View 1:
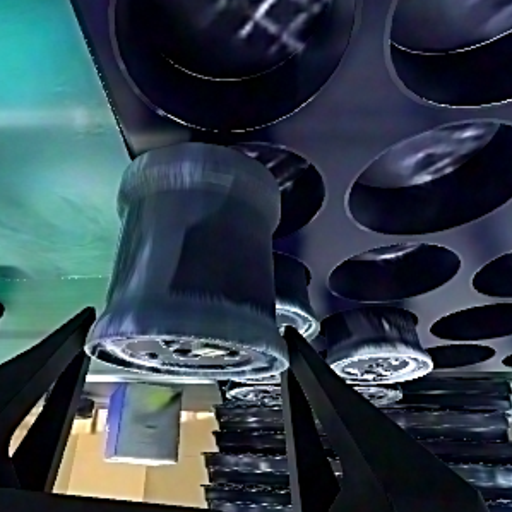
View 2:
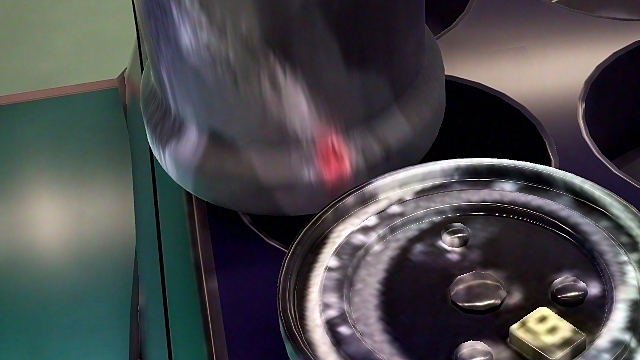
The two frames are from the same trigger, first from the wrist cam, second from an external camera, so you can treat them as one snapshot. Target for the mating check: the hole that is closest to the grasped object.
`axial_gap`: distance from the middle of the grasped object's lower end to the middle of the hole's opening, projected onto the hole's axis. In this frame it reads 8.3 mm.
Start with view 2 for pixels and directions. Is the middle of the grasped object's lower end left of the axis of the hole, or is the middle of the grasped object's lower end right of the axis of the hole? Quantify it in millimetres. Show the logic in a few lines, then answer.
Leading end at (295, 110), hole at (391, 163)
Gap along the axis ≈ 8.3 mm
Pushed straight in, it lands at (298, 137)
Its miss has a component of 91.1 px left
Scale that way ≈ 4.24 px/mm
Offset = 91.1 / 4.24 = 21.5 mm
Answer: 21.5 mm left
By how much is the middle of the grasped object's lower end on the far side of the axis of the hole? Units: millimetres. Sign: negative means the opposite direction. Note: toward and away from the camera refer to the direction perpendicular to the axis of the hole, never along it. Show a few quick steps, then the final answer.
View 2: leading end at (295, 110), hole at (391, 163)
View 1: leading end at (199, 196), hole at (245, 201)
Let g be the gap along the axis, d the offset away from view 2's camera, and s the offset to the right in view 2
s ≈ -21.5 mm
In view 2 it looks 13.7 mm out along the axis: 0.79 g + 0.61 d + 0.02 s = 13.7
In view 1 it looks -3.0 mm out along the axis: 0.76 g - 0.65 d + 0.05 s = -3.0
Solving: g = 8.2 mm, d = 12.5 mm
Answer: 12.5
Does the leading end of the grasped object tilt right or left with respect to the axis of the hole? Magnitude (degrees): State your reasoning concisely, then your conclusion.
Leading end at (295, 110)
30 mm back along its center line: (282, 10)
If it were straight, that would be at (285, 1)
The difference has a component of 3.0 px left
At about 4.49 px/mm, that's 3.0 / 4.49 = 0.7 mm
Its tail end leans asin(0.7 / 30) = 1° that way, so its leading end points right
Answer: 1° right
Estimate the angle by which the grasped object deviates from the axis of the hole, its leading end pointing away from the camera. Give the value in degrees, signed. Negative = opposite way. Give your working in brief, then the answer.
Leading end at (295, 110)
30 mm back along its center line: (282, 10)
If it were straight, that would be at (285, 1)
The difference has a component of 8.1 px closer to the camera
At about 2.39 px/mm, that's 8.1 / 2.39 = 3.4 mm
Its tail end leans asin(3.4 / 30) = 7° that way, so its leading end points farther from the camera
Answer: 7
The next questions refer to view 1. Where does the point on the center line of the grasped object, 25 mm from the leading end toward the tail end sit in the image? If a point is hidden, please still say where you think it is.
(195, 246)
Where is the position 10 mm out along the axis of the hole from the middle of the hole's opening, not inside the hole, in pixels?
(245, 217)
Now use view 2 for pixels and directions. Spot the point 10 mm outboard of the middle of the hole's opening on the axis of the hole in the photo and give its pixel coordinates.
(389, 129)
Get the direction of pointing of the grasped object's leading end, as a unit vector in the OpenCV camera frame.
[0.08, 0.70, 0.71]
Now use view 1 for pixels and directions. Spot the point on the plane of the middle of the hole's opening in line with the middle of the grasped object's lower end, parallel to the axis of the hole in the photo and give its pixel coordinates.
(199, 183)
